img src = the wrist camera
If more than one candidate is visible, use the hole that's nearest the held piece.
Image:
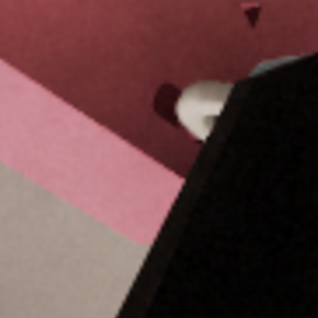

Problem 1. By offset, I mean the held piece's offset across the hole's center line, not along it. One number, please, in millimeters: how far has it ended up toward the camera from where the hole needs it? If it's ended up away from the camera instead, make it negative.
+4.0 mm
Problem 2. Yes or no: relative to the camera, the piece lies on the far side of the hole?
No
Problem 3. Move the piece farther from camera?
Yes
